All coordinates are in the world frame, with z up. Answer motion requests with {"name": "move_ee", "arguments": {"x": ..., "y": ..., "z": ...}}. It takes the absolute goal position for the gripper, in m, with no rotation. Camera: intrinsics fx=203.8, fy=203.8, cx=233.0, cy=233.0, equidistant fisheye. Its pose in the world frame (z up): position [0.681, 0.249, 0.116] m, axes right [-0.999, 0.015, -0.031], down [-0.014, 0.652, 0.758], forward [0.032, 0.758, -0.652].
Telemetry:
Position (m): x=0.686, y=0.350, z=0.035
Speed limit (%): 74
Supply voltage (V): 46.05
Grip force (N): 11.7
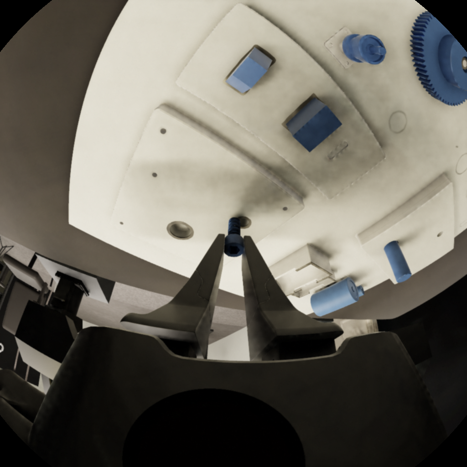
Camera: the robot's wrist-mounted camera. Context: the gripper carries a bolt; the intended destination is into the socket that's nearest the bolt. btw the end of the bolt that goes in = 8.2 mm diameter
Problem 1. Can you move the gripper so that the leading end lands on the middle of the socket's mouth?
{"name": "move_ee", "arguments": {"x": 0.680, "y": 0.352, "z": 0.034}}

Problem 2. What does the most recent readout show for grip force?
11.7 N
